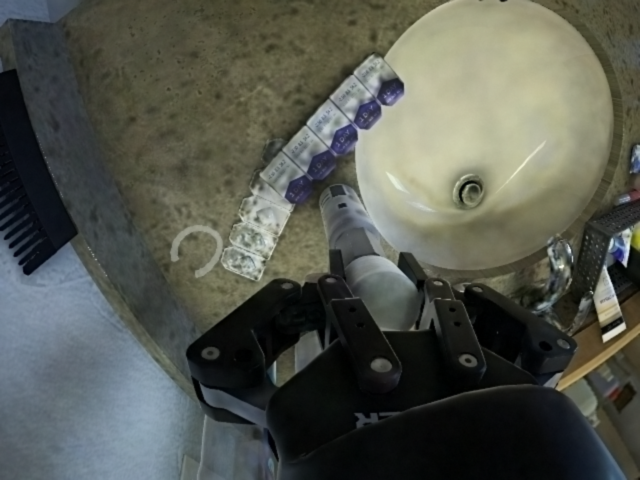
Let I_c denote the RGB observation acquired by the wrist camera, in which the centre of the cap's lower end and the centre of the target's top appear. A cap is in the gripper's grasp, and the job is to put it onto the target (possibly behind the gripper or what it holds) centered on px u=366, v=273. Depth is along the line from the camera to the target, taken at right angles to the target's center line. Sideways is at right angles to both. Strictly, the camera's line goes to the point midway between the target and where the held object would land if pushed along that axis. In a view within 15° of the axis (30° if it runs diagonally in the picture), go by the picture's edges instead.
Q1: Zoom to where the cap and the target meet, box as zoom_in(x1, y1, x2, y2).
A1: zoom_in(270, 210, 450, 390)
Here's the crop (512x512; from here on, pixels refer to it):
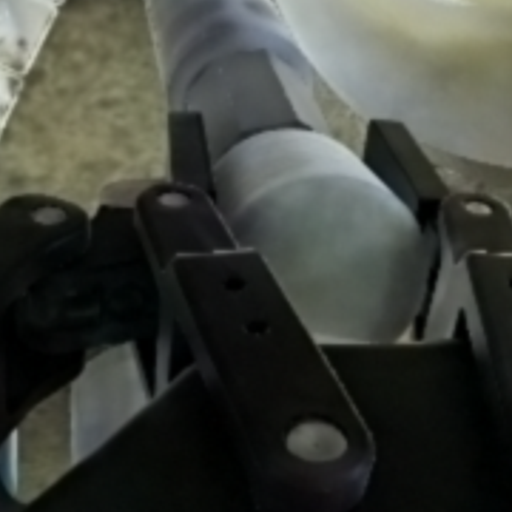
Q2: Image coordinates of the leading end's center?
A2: (286, 213)
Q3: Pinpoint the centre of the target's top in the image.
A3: (275, 181)
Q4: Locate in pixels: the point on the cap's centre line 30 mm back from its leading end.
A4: (314, 267)
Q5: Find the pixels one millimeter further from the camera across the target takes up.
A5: 3.8
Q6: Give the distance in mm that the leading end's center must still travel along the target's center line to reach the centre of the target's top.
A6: 13.8 mm
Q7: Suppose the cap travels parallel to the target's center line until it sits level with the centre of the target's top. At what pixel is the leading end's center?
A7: (271, 173)
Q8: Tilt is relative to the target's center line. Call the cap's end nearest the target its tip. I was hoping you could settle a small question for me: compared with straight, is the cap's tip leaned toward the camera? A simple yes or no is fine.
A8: No
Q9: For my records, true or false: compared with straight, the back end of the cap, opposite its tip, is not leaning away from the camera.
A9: True
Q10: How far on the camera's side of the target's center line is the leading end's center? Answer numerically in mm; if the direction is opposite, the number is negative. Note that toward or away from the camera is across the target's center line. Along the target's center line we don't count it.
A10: 2.3
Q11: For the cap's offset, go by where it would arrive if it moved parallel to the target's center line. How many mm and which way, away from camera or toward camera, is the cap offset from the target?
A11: 2.3 mm toward the camera.
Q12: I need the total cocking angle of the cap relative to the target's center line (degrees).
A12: 21°
